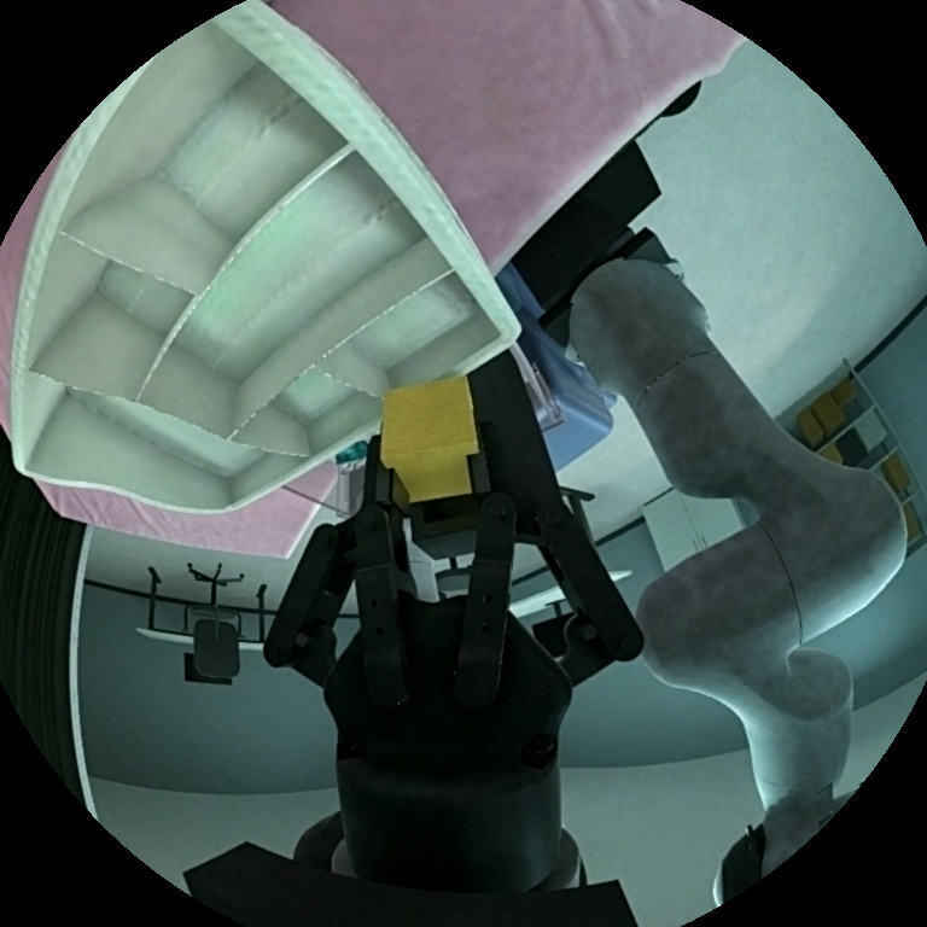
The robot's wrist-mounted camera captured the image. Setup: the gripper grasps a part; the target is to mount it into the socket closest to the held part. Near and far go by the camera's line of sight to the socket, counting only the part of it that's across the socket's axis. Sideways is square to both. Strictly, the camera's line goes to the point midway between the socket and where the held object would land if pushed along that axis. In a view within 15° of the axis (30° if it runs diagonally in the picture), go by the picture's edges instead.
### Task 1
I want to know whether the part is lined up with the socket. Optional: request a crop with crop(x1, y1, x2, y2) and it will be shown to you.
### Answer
crop(360, 390, 560, 590)
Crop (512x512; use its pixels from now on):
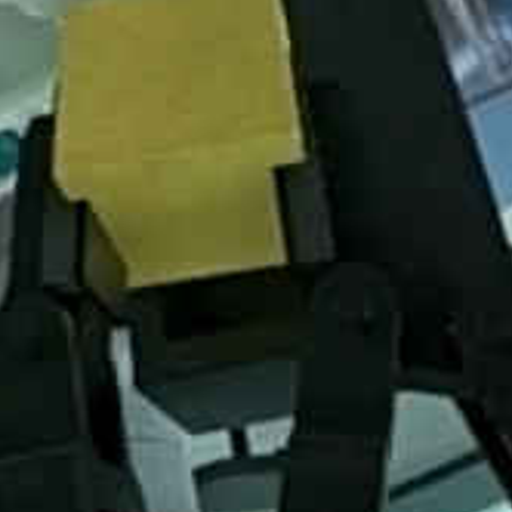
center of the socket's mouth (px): [244, 237]
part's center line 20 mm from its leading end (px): [190, 122]
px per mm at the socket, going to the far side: 4.4
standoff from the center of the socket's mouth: 20.0 mm
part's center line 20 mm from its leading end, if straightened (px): [182, 129]
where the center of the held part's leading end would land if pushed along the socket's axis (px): [241, 237]
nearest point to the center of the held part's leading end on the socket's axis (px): [218, 189]
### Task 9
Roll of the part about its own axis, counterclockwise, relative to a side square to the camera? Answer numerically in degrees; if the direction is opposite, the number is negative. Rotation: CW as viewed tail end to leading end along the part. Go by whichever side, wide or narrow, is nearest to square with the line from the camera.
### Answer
-13
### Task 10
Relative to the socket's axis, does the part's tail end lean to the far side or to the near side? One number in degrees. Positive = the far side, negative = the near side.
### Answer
2
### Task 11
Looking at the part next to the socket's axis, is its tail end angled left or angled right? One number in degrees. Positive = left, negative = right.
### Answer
-5
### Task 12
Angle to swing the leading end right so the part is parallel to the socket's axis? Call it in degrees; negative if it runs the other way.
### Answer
5
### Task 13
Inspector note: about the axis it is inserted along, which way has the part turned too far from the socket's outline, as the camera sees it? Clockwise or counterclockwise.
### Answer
clockwise
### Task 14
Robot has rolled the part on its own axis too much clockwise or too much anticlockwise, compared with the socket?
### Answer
clockwise
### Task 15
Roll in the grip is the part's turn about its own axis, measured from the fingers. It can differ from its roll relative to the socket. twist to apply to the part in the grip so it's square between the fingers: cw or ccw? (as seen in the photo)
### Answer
cw
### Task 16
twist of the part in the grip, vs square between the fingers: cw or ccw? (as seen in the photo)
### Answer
ccw
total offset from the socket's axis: 0.6 mm
